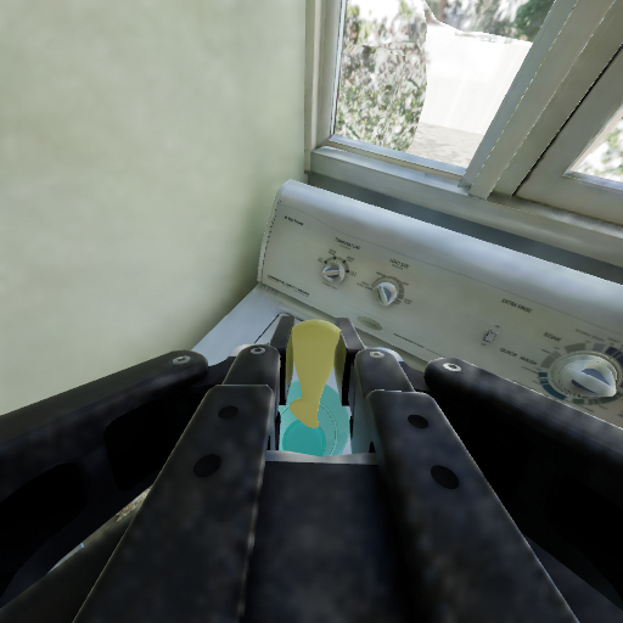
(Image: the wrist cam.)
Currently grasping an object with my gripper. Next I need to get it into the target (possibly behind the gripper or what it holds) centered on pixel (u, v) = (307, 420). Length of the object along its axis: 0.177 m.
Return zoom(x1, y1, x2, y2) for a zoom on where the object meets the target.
zoom(220, 300, 430, 510)
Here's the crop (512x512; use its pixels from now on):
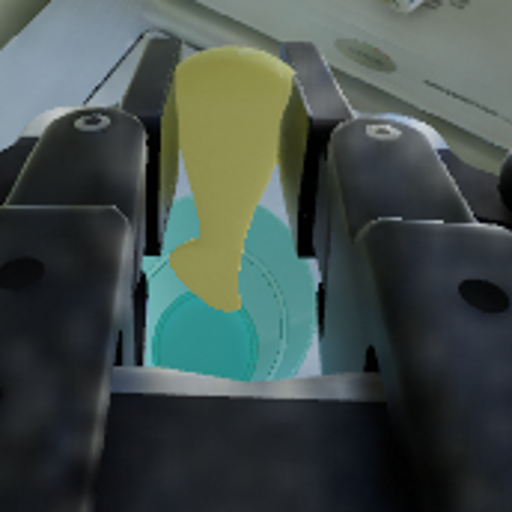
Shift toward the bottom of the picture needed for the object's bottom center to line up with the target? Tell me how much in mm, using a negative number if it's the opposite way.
-8
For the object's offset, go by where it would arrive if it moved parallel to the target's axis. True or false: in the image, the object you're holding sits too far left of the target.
False
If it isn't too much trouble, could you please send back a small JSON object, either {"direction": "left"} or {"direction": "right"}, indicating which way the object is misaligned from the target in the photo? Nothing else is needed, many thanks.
{"direction": "right"}
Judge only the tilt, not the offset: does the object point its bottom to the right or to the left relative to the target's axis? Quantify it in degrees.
1° right
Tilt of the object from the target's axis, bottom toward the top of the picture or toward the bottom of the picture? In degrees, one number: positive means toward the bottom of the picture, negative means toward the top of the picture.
0
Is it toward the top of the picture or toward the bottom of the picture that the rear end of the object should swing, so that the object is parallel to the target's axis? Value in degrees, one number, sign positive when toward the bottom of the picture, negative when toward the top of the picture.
0
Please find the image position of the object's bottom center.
(225, 310)
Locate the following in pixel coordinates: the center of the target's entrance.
(213, 293)
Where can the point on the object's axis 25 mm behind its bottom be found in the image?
(227, 295)
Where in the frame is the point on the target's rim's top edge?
(213, 194)
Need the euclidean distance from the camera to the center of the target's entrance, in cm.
25.9 cm
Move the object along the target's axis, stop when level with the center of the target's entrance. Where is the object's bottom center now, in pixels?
(224, 313)
